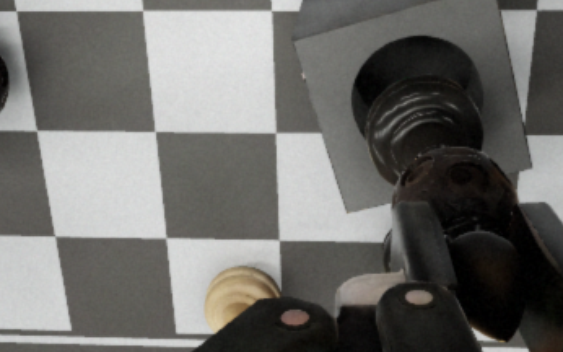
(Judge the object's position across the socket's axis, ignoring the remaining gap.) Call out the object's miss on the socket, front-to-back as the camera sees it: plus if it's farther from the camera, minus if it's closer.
+6 mm
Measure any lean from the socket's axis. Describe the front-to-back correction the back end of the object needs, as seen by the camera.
Leaning toward the camera
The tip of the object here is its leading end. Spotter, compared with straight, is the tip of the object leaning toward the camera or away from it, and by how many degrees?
Toward the camera, 3°
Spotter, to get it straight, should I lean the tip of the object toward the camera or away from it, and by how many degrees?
Away from the camera, 3°
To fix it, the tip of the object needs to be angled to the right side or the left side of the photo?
It needs to be angled to the right side.
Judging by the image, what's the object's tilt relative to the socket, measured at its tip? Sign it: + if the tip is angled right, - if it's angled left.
-5°
